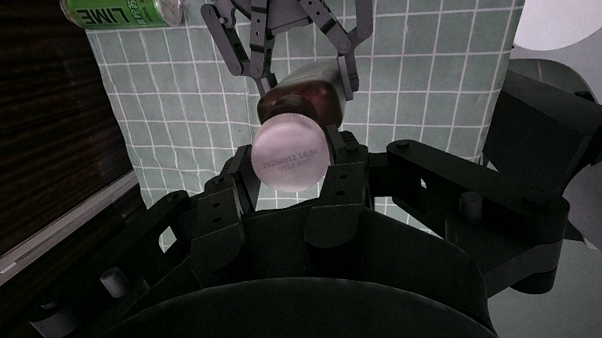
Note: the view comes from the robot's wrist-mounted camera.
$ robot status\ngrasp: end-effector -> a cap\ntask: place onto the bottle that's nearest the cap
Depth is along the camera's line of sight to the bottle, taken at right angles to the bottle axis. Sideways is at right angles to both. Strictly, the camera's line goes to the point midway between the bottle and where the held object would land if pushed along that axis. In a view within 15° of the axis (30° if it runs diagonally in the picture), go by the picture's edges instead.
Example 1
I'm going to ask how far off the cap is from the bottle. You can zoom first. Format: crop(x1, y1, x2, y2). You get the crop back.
crop(230, 80, 390, 240)
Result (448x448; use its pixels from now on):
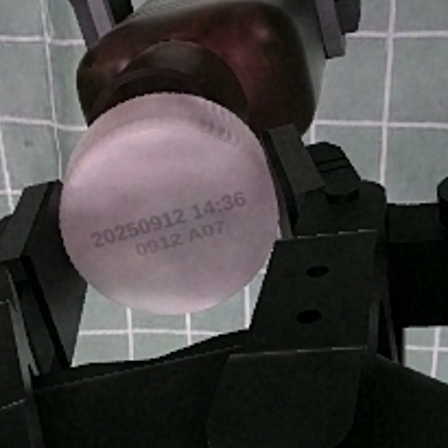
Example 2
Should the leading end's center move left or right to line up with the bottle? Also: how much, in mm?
Left, 6.9 mm
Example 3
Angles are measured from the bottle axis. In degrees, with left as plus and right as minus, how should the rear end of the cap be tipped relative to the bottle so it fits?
+13°
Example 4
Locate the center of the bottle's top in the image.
x=160, y=142
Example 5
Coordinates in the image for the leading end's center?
x=168, y=191
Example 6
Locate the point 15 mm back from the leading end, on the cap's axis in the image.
x=170, y=225
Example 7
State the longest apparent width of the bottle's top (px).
154 px
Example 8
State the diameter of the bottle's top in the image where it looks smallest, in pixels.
137 px
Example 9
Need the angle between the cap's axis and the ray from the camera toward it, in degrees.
25°
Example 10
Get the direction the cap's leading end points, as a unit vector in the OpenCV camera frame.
[-0.05, -0.49, 0.87]
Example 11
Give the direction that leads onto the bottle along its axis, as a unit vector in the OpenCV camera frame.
[0.19, -0.47, 0.86]
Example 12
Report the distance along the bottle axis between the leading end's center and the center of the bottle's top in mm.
22.4 mm
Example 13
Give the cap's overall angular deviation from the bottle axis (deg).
14°
